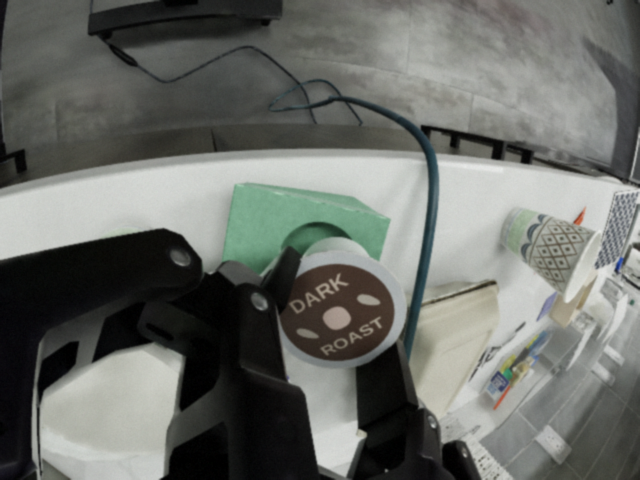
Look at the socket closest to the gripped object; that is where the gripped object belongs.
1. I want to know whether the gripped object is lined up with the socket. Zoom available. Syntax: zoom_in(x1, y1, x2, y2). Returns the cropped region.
zoom_in(240, 160, 410, 330)
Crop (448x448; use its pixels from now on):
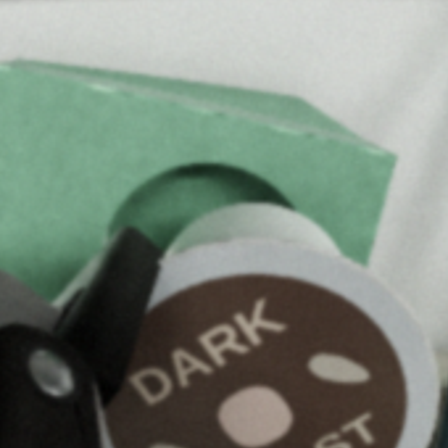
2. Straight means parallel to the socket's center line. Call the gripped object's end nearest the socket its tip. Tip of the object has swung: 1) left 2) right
2
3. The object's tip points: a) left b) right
b
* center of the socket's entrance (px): (206, 266)
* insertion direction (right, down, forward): [-0.04, -0.21, 0.98]
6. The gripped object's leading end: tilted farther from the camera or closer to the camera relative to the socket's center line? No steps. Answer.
closer
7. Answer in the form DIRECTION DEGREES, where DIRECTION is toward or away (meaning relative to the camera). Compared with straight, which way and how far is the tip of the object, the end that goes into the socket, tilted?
toward 3
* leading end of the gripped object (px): (253, 294)
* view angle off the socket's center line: 16°
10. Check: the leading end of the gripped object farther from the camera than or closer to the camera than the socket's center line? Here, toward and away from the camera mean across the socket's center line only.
farther
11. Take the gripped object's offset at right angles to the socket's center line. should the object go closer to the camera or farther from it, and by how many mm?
closer to the camera, 4.5 mm
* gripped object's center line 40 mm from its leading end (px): (254, 400)
